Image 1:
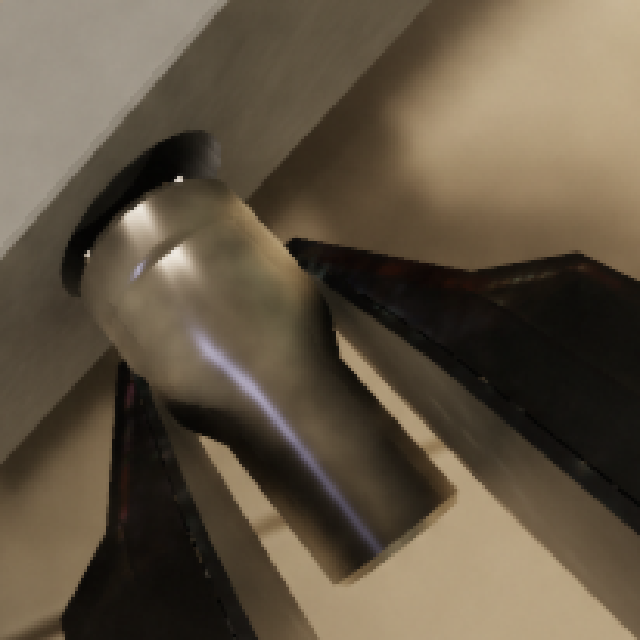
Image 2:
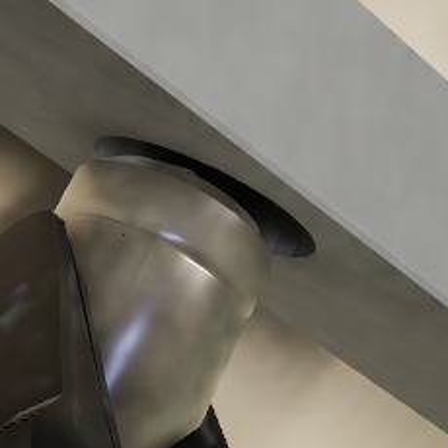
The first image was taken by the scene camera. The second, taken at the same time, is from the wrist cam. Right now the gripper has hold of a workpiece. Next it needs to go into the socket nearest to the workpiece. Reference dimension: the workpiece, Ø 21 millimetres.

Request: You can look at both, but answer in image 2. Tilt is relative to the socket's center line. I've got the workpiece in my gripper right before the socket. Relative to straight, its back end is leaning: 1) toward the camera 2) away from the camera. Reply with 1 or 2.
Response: 1
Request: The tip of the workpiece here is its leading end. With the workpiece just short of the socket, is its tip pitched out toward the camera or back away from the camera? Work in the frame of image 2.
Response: Back away from the camera
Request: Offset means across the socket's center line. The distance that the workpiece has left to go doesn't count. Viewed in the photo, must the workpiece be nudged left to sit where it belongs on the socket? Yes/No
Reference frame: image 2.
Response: No
